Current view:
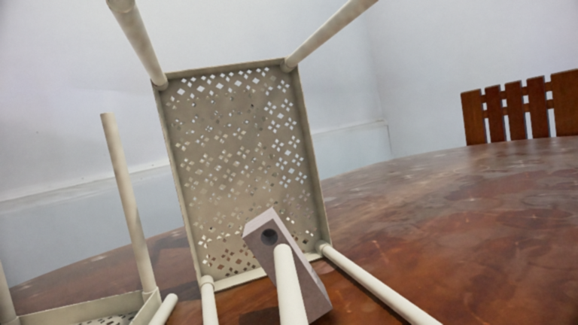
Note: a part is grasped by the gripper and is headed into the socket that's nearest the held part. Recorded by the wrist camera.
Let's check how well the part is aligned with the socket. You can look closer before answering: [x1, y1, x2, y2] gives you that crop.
[240, 190, 340, 290]
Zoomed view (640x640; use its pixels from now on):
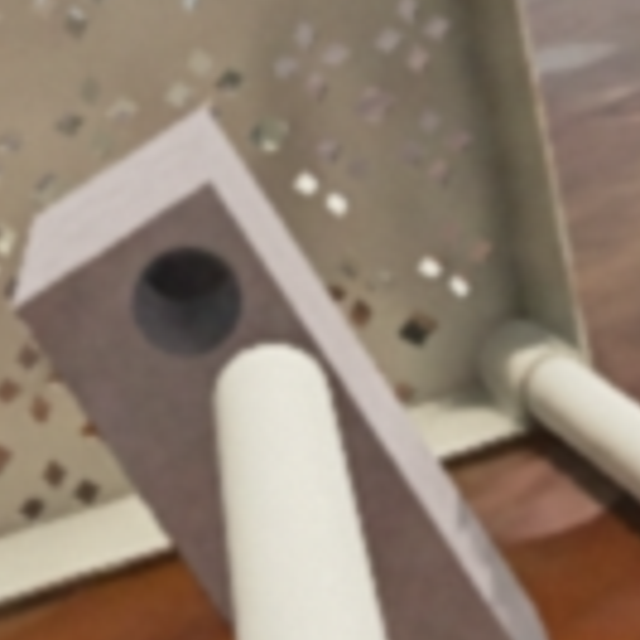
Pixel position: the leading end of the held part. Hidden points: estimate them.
(271, 399)
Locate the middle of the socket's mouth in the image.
(187, 302)
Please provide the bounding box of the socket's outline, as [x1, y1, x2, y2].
[132, 247, 242, 356]
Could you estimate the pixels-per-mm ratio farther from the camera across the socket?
6.5
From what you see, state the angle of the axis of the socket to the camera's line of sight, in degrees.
17°
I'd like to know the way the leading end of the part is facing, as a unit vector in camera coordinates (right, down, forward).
[-0.09, -0.16, 0.98]
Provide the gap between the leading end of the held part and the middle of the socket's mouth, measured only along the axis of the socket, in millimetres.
34.7 mm
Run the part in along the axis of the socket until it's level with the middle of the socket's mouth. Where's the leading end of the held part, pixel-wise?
(260, 318)
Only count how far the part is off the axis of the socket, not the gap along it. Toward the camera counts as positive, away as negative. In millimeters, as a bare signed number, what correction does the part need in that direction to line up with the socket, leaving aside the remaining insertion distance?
3.5
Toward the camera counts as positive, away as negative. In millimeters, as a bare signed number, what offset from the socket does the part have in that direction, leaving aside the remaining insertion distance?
-3.5
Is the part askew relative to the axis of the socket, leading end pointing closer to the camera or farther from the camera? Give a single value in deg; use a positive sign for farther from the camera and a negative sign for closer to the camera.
-5
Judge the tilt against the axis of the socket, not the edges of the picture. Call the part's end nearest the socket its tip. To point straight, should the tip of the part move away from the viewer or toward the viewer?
away
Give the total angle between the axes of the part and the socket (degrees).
5°
